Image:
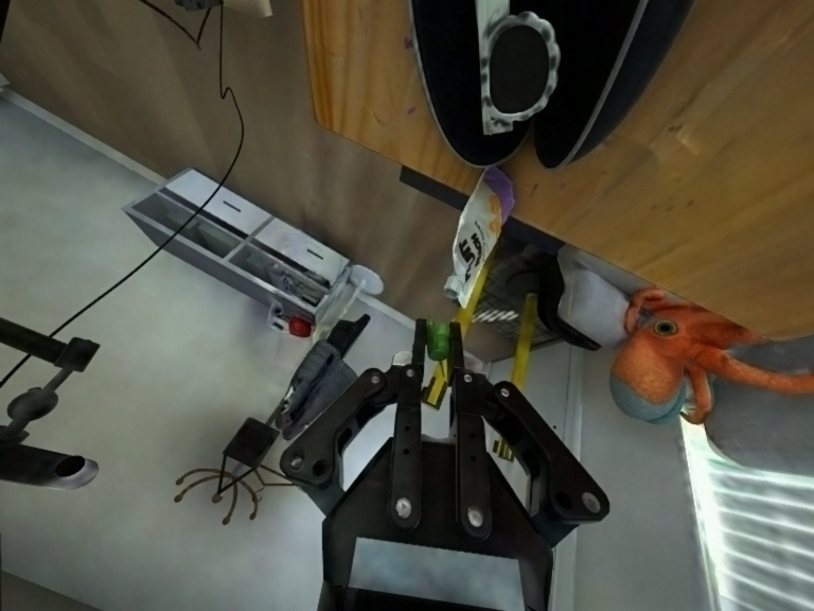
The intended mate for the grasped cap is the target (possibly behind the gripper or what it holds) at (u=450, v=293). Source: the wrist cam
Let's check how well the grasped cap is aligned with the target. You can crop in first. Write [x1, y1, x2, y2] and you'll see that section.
[380, 270, 490, 380]
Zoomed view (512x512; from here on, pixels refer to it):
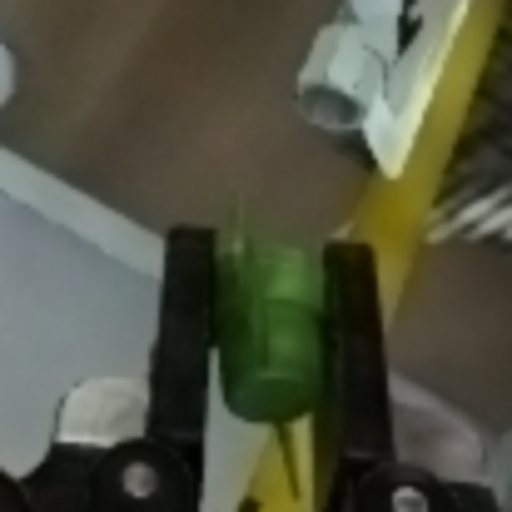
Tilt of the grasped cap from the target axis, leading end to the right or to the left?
left
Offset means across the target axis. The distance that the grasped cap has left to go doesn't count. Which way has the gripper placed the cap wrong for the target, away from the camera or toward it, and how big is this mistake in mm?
Away from the camera, 4 mm.
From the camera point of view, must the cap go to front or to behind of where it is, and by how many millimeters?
To front, 4 mm
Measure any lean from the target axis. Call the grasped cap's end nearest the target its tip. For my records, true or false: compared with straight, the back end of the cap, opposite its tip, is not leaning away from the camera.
True
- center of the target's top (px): (328, 106)
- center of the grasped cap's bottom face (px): (263, 280)
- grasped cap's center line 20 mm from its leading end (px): (273, 403)
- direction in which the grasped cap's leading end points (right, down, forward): [0.01, -0.75, 0.66]
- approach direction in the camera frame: [0.40, -0.77, 0.50]
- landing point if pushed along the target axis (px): (327, 122)
